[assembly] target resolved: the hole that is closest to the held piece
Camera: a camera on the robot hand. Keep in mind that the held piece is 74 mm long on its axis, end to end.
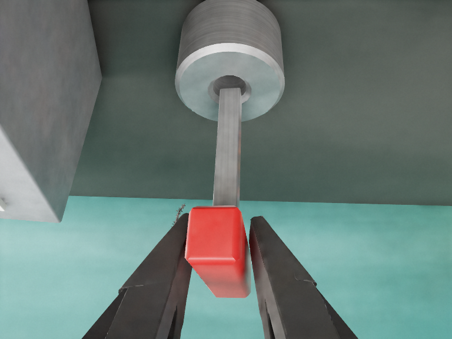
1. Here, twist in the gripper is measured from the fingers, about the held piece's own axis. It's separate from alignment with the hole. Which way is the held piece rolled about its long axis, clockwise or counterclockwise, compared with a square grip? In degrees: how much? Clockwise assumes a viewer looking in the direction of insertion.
Counterclockwise, 7 degrees

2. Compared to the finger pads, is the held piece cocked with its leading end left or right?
Right

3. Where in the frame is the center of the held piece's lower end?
(231, 94)

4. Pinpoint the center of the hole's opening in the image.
(229, 91)

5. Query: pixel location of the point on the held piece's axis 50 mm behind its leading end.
(226, 209)

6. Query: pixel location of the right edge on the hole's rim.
(250, 91)

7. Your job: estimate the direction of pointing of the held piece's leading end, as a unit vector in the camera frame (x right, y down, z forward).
[0.04, -0.87, 0.50]

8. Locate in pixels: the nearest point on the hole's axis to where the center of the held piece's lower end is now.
(229, 93)

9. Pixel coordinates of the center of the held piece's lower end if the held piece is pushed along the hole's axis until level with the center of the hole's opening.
(231, 91)
